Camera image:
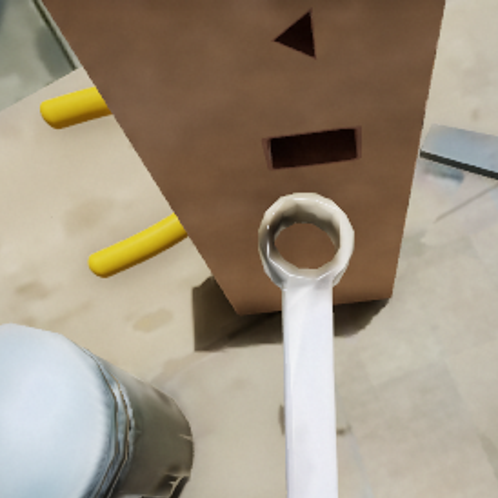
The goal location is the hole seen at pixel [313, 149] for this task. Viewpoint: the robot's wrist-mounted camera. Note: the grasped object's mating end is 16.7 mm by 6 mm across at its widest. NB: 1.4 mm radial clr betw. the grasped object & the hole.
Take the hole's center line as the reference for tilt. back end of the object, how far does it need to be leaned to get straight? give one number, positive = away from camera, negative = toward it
-3.2°

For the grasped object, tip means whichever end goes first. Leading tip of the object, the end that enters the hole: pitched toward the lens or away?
Toward the lens

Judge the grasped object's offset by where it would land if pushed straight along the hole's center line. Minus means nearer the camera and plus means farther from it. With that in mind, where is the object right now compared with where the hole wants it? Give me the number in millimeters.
-14 mm

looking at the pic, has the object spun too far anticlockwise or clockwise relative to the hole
clockwise

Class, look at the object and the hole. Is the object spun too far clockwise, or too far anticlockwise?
clockwise

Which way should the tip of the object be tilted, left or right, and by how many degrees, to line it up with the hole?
Left, 3.8 degrees

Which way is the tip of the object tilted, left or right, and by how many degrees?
Right, 3.8 degrees

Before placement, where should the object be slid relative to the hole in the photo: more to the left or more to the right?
It should be slid more to the right.

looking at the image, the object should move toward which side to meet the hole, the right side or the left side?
the right side
